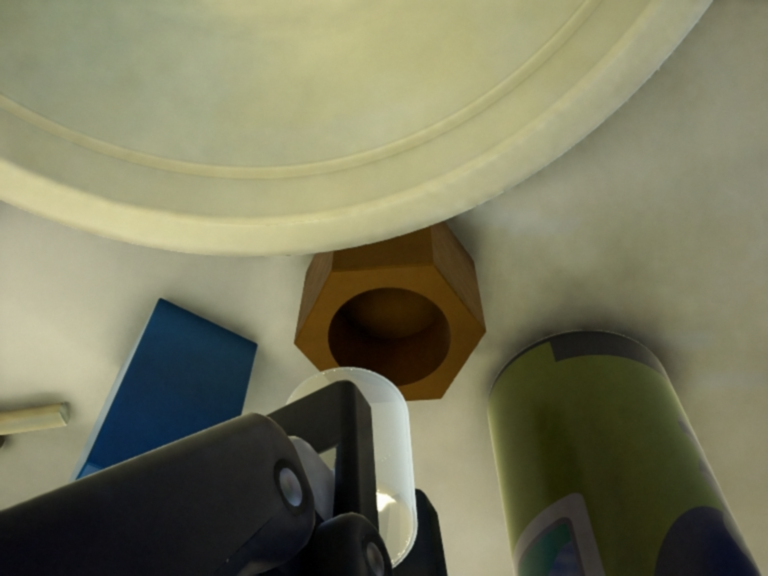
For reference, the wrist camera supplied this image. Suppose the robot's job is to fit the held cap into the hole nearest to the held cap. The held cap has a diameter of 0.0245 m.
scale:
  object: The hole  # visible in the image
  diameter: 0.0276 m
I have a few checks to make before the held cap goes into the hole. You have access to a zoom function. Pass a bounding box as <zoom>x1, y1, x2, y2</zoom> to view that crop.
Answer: <zoom>180, 150, 550, 520</zoom>
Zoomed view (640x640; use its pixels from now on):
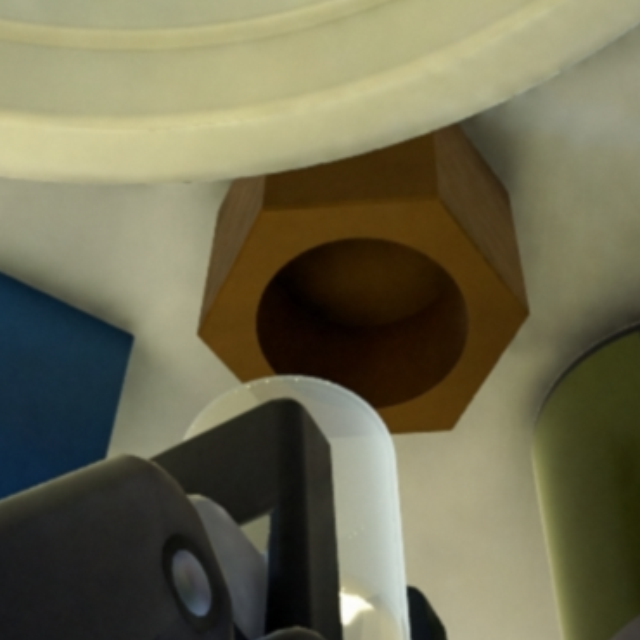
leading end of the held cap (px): (287, 468)
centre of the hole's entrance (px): (362, 327)
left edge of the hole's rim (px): (255, 323)
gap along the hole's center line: 27.0 mm
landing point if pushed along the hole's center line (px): (297, 326)
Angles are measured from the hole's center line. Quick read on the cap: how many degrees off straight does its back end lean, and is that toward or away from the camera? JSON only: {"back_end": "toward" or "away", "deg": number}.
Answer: {"back_end": "toward", "deg": 8}
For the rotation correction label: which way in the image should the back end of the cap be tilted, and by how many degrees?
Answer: Left, 4°
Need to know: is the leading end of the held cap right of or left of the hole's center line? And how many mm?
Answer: 8.4 mm left
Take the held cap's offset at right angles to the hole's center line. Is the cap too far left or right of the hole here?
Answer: left
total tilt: 9°
